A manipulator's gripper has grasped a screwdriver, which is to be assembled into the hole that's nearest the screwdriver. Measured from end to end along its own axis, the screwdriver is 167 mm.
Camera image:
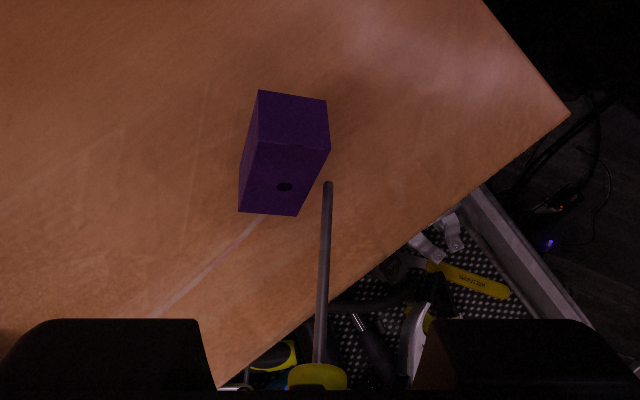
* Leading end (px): (328, 182)
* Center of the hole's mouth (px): (284, 187)
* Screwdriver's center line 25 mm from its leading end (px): (326, 232)
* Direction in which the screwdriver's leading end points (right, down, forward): [0.05, -0.85, 0.53]
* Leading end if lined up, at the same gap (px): (284, 189)
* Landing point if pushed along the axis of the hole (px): (328, 179)
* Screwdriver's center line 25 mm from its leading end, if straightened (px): (333, 232)

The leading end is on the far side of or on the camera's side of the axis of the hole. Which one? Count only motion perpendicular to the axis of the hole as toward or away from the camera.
Camera's side

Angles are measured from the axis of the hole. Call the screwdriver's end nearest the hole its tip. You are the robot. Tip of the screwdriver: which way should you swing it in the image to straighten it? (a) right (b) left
b

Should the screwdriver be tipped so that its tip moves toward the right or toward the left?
Its tip should move toward the left.
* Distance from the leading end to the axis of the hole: 20.2 mm
